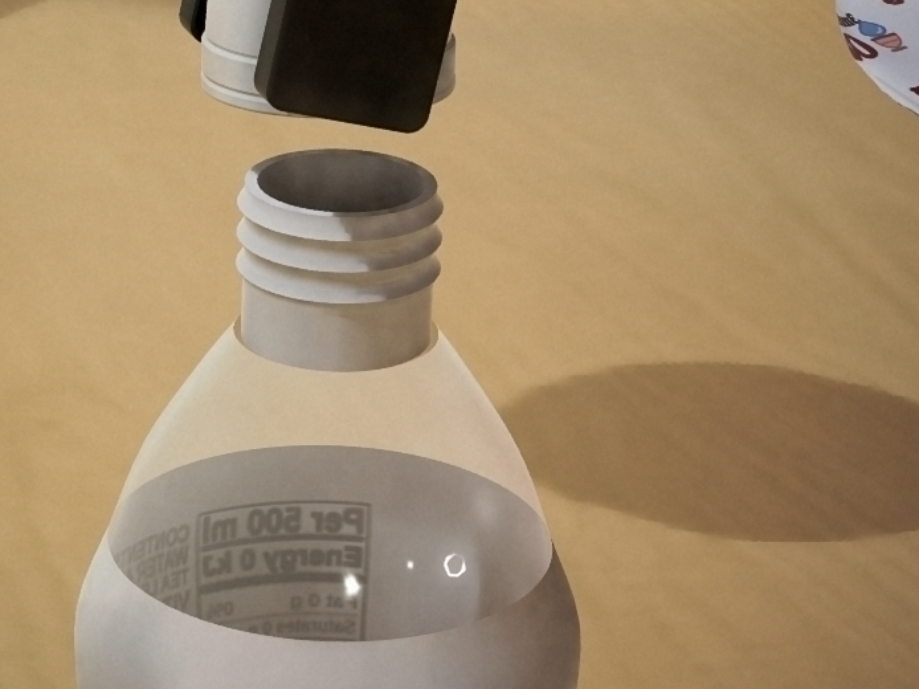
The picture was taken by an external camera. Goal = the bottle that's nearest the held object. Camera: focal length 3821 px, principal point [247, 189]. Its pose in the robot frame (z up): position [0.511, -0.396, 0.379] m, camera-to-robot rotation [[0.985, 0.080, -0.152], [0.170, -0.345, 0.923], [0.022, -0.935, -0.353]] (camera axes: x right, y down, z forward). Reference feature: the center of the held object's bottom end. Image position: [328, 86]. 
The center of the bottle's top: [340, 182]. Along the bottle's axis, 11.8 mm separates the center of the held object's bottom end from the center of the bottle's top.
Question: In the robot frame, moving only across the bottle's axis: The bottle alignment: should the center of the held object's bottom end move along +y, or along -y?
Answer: -y
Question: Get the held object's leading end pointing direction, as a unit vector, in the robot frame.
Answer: [0.03, -0.07, -1.00]
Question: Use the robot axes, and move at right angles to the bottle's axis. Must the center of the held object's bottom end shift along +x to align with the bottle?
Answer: Yes
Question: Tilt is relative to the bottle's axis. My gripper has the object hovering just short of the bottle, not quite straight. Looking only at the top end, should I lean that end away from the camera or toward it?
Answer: Toward the camera.
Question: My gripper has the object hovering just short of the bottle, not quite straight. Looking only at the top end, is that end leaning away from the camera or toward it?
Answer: Away from the camera.
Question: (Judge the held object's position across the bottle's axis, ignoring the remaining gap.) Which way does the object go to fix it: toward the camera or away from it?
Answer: Toward the camera, 4 mm.
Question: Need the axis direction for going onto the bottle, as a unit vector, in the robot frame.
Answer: [0.00, 0.00, -1.00]
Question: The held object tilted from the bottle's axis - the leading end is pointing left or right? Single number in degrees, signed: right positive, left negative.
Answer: 1
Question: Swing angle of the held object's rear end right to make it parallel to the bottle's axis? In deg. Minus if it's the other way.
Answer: 1
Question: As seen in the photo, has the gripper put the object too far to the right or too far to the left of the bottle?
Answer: It has put it too far to the left.
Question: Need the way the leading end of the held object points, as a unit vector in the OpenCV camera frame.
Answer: [0.00, 0.96, 0.28]
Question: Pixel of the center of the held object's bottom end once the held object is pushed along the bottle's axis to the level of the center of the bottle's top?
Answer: [325, 172]
